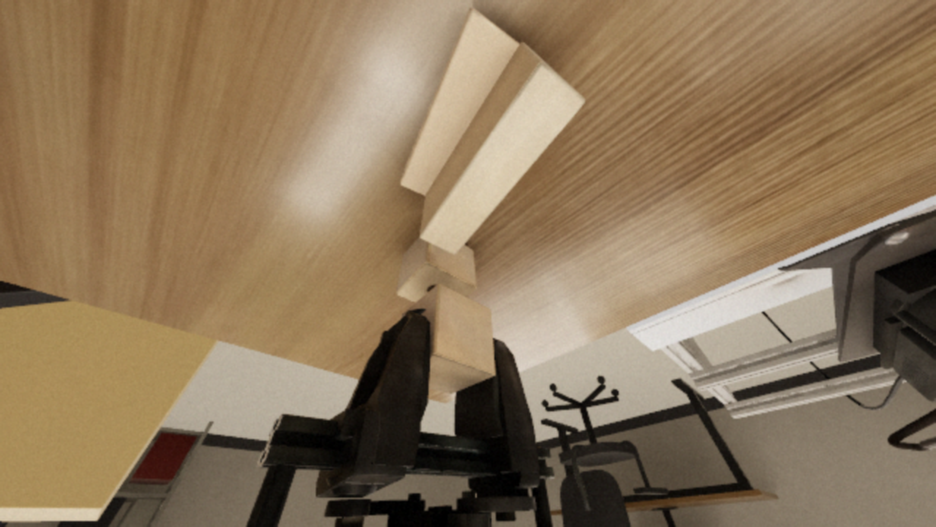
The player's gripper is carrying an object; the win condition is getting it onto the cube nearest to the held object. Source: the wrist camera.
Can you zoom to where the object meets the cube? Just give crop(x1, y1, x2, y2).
crop(360, 250, 540, 430)
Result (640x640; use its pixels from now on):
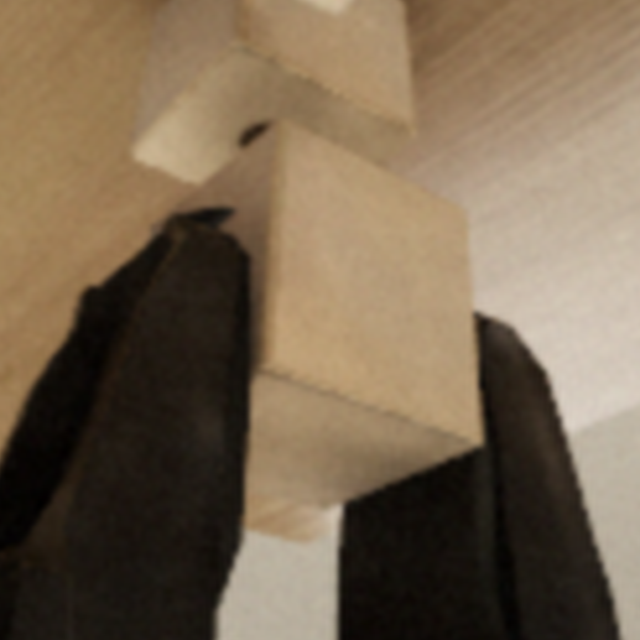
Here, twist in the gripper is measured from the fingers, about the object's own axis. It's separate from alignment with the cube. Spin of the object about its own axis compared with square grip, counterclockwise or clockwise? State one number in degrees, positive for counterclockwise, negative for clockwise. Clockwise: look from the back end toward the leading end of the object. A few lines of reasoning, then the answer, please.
Across its leading end, its midline runs from [209, 173] to [398, 255]
Square in the fingers, that would run from [207, 175] to [401, 253]
So it's rolled about 2° clockwise
Final answer: -2
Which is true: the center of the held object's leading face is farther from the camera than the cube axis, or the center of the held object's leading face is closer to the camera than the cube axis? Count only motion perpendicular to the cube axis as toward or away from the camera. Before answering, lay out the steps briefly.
Leading end at [309, 217], cube at [273, 147]
Gap along the axis ≈ 13.9 mm
Pushed straight on, it lands at [311, 135]
Its miss has a component of 13.5 px closer to the camera
Scale that way ≈ 4.54 px/mm
Offset = 13.5 / 4.54 = 3.0 mm
Final answer: closer
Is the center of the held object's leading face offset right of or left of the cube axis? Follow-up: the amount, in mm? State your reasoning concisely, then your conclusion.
Leading end at [309, 217], cube at [273, 147]
Gap along the axis ≈ 13.9 mm
Pushed straight on, it lands at [311, 135]
Its miss has a component of 38.0 px right
Scale that way ≈ 7.09 px/mm
Offset = 38.0 / 7.09 = 5.4 mm
Final answer: 5.4 mm right
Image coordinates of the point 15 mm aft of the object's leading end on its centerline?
[305, 324]
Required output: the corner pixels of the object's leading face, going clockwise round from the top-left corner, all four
[145, 225], [282, 114], [475, 209], [330, 296]
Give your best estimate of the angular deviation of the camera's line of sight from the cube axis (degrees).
51
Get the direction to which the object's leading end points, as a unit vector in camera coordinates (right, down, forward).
[-0.02, -0.74, 0.67]
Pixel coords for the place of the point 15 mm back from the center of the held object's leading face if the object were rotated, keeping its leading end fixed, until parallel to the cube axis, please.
[307, 321]
